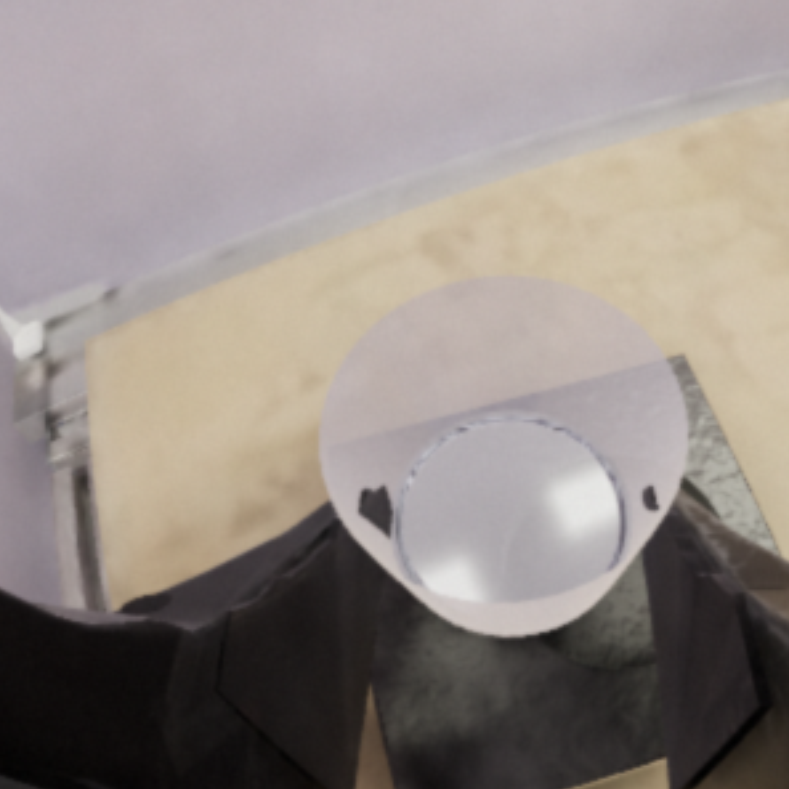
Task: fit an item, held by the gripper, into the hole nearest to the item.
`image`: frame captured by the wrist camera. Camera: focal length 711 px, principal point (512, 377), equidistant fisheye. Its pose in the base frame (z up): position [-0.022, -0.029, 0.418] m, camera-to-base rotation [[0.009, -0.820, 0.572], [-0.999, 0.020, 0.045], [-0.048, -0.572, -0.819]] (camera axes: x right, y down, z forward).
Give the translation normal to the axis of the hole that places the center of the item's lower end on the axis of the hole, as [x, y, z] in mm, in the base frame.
[-2.3, -25.0, 0.0]

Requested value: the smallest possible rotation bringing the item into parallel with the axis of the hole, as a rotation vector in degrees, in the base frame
[-1, 3, 0]

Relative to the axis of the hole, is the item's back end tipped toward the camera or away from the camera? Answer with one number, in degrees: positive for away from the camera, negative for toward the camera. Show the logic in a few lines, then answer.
If it were straight, the item would be seen about 24° from end-on
It's seen about 21° from end-on
Its back end leans 24 - 21 = 3° toward the camera, so its lower end points away from the camera
So: -3

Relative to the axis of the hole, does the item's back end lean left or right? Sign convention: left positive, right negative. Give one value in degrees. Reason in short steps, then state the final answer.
Lower end at (510, 518)
30 mm back along its center line: (505, 460)
If it were straight, that would be at (502, 453)
The difference has a component of 3.9 px right
At about 5.47 px/mm, that's 3.9 / 5.47 = 0.7 mm
Its back end leans asin(0.7 / 30) = 1° that way, so its lower end points left
So: -1

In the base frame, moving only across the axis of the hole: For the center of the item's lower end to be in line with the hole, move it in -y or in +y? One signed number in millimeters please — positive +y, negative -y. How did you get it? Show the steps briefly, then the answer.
Move right ≈ 25.1 mm, along [-0.07, -1.00, 0.00]
Move away from the camera ≈ -0.4 mm, along [1.00, -0.07, 0.00]
y: 25.1 × -1.0 + -0.4 × -0.07 = -25.1 mm
So: -25.1

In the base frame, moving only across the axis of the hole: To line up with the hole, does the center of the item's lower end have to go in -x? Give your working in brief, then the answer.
Move right ≈ 25.1 mm, along [-0.07, -1.00, 0.00]
Move away from the camera ≈ -0.4 mm, along [1.00, -0.07, 0.00]
x: 25.1 × -0.07 + -0.4 × 1.0 = -2.2 mm
So: yes

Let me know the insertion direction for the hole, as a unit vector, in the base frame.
[0.00, 0.00, -1.00]

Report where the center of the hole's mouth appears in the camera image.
(618, 556)

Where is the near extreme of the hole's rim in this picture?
(614, 668)

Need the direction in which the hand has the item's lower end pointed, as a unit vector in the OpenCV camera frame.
[0.03, 0.53, 0.85]

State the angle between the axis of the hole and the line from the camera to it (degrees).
21

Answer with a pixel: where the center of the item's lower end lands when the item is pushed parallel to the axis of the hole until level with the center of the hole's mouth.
(514, 549)

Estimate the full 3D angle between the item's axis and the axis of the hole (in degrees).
3

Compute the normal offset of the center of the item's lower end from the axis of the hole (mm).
25.1
